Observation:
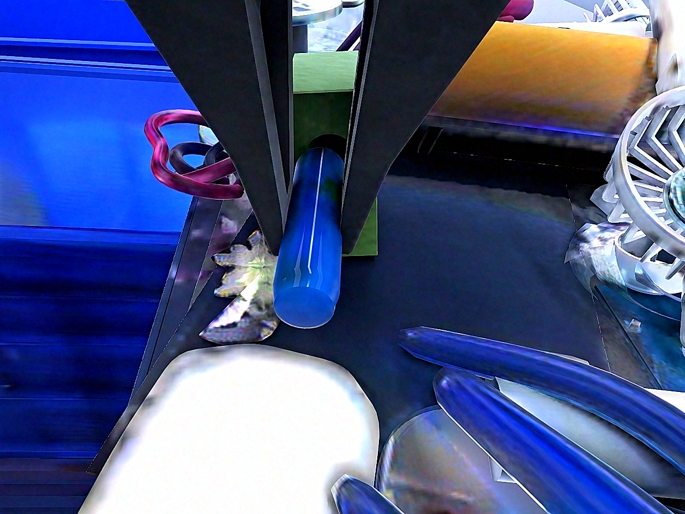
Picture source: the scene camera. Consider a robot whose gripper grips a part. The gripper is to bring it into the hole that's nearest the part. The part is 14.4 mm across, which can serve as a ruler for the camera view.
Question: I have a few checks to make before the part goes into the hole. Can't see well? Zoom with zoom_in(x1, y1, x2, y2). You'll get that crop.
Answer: zoom_in(220, 110, 420, 310)
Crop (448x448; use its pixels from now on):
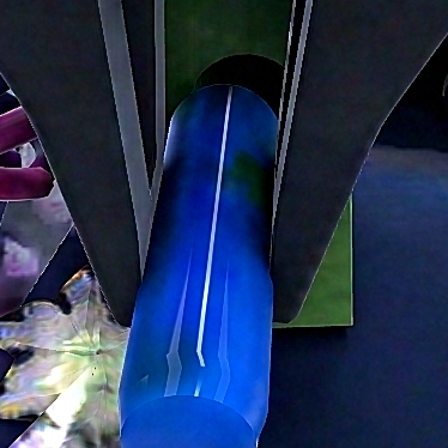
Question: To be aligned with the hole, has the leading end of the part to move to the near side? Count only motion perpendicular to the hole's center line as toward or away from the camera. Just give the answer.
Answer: Yes
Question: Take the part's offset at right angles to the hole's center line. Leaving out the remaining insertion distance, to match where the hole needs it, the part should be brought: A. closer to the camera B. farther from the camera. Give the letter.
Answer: A
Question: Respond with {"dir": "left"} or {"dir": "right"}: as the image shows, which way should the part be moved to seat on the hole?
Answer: {"dir": "right"}
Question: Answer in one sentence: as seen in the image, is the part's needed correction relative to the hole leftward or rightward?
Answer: Its needed correction is rightward.
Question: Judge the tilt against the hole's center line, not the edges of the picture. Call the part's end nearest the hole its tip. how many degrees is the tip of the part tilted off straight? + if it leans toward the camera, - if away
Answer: +4°
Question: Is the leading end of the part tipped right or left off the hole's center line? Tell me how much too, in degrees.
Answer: 0°
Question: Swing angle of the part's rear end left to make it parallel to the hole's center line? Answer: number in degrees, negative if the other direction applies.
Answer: 0
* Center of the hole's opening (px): (247, 108)
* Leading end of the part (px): (226, 127)
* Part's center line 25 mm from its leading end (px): (212, 241)
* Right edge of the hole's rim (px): (304, 114)
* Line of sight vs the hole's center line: 26°
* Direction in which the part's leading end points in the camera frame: [0.03, -0.65, 0.76]
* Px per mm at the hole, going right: 7.7
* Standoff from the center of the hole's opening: 1.7 mm
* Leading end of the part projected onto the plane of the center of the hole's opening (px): (226, 121)
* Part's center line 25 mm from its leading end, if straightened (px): (215, 228)
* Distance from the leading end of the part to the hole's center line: 3.2 mm
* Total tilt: 4°
